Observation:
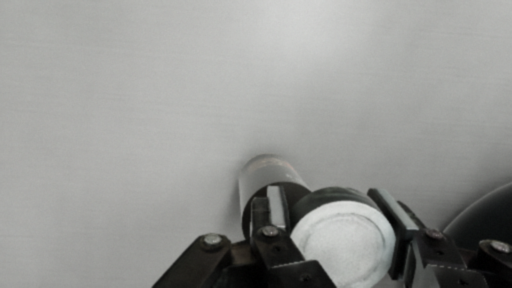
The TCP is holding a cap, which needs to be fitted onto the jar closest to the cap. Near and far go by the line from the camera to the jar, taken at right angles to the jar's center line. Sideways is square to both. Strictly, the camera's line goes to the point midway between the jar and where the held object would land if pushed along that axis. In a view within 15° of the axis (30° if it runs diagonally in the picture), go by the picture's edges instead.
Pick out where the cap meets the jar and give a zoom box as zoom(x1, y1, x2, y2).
zoom(210, 38, 460, 288)
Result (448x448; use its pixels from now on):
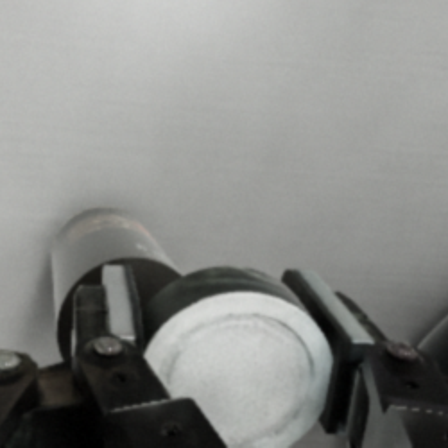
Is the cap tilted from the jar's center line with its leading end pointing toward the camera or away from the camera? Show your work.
Leading end at [220, 349]
10 mm back along its center line: [231, 376]
If it were straight, that would be at [233, 367]
The difference has a component of 7.3 px away from the camera
At about 4.57 px/mm, that's 7.3 / 4.57 = 1.6 mm
Its tail end leans asin(1.6 / 10) = 9° that way, so its leading end points toward the camera
So: toward
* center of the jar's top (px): [131, 330]
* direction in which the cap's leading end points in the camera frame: [-0.04, -0.32, 0.95]
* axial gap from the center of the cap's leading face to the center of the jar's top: 33.2 mm
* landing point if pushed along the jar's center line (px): [187, 304]
